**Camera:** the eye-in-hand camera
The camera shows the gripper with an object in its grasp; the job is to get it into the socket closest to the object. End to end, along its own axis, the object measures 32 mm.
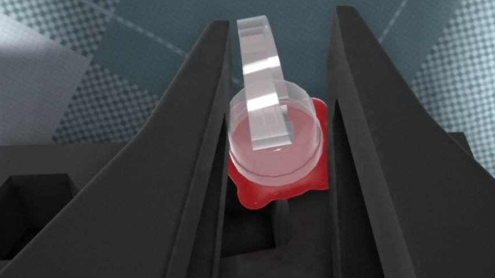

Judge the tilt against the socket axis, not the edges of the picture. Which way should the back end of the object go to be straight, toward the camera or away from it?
Away from the camera, by 9.9°.
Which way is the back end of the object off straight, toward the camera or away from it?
Toward the camera, by 9.9°.
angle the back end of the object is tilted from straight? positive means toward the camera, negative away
+9.9°
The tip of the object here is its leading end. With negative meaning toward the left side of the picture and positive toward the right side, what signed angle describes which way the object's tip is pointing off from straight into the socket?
+12.2°
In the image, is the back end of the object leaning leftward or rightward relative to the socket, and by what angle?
Leftward, 12.2°
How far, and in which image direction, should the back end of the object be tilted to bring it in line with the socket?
12.2° to the right
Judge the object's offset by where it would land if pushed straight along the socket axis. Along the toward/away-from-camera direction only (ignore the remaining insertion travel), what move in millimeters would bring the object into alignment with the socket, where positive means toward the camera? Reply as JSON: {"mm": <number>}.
{"mm": 4.6}
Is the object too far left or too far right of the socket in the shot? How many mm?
Right, 6.9 mm
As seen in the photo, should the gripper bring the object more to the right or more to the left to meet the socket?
It should bring it more to the left.
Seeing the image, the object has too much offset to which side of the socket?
The right
